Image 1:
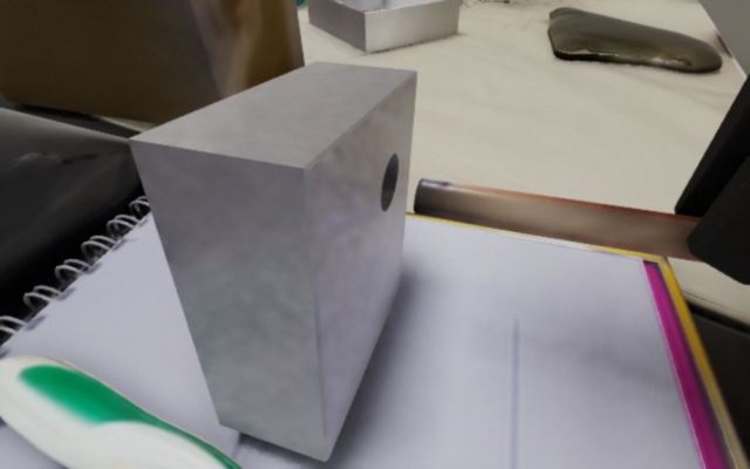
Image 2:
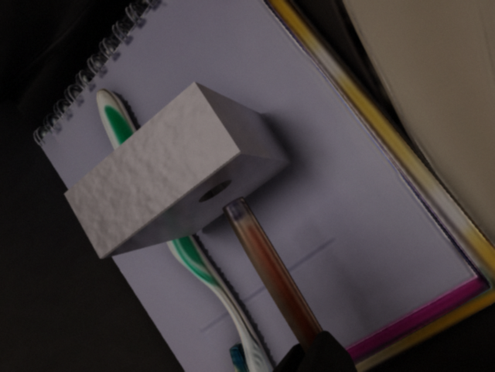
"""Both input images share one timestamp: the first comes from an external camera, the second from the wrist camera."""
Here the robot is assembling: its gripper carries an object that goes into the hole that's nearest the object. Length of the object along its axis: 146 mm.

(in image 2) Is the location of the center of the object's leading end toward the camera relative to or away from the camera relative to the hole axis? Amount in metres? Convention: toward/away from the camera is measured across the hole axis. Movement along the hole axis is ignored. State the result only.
Away, 0.0024 m
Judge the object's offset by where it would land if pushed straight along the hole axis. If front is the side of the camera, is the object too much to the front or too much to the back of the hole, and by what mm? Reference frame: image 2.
Too much to the back, 2.4 mm.
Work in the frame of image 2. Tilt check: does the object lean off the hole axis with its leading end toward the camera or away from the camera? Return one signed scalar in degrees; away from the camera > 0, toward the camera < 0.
1
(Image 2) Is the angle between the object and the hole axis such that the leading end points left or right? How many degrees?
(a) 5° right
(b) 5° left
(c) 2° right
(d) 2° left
c
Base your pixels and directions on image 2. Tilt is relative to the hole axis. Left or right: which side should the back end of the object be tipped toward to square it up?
Right
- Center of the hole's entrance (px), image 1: [390, 182]
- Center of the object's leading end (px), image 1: [418, 196]
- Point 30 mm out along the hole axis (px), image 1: [519, 204]
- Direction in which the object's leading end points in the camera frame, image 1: [-0.94, -0.18, 0.27]
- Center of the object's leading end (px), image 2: [232, 202]
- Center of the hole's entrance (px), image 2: [215, 191]
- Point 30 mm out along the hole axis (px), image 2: [258, 260]
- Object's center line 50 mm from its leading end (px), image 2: [303, 323]
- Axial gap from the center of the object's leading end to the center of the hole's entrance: 0.0068 m
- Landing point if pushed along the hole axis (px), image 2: [222, 188]
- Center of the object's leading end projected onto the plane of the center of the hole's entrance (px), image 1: [391, 191]
